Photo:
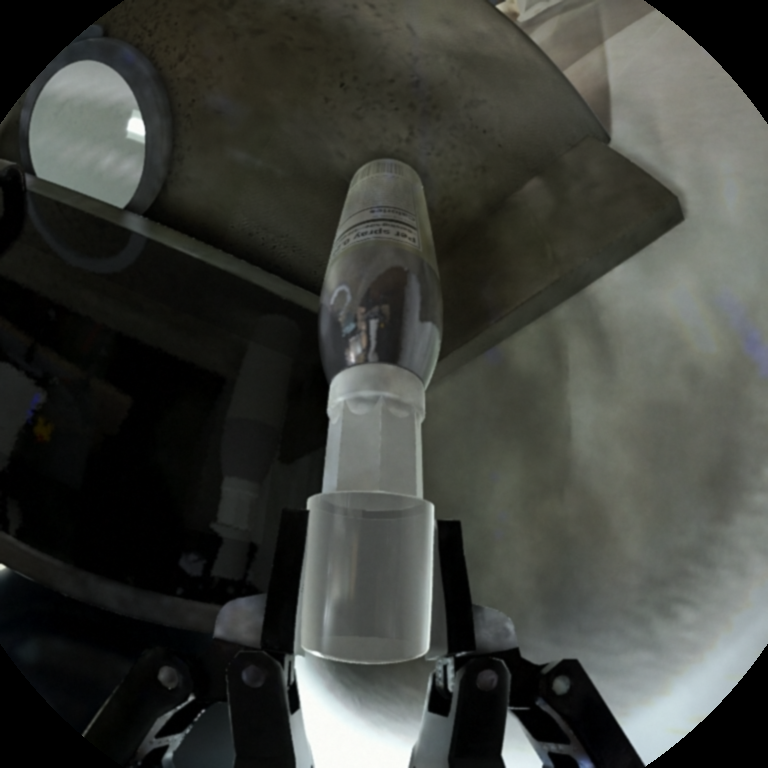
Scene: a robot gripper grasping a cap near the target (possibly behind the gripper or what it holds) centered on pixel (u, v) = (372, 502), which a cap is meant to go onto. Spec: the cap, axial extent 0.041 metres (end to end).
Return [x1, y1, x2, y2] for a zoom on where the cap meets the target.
[250, 440, 500, 690]
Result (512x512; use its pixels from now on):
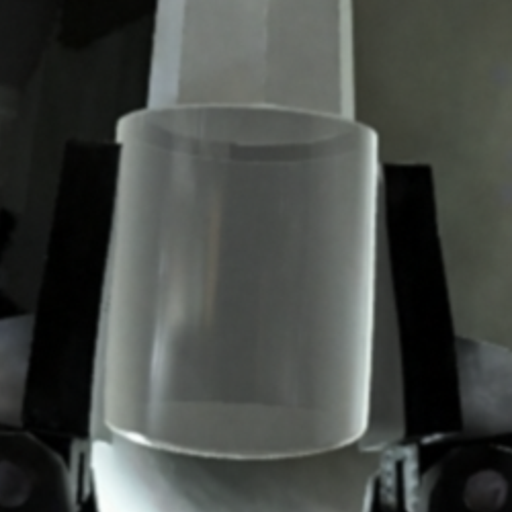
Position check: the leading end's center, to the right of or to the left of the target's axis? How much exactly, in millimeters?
0.5 mm left
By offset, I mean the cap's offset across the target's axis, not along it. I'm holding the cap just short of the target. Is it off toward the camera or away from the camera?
It's off toward the camera.
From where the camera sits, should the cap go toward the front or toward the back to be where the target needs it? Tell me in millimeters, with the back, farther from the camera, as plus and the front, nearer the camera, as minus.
+2.9 mm
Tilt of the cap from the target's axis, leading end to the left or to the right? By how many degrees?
0.6° right
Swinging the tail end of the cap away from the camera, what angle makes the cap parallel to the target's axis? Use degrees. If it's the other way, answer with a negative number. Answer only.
2.3
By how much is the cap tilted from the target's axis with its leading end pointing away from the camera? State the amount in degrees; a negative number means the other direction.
2.3
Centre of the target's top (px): (251, 127)
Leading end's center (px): (246, 139)
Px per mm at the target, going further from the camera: 1.4
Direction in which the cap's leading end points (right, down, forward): [0.03, -0.82, 0.58]
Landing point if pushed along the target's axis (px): (247, 123)
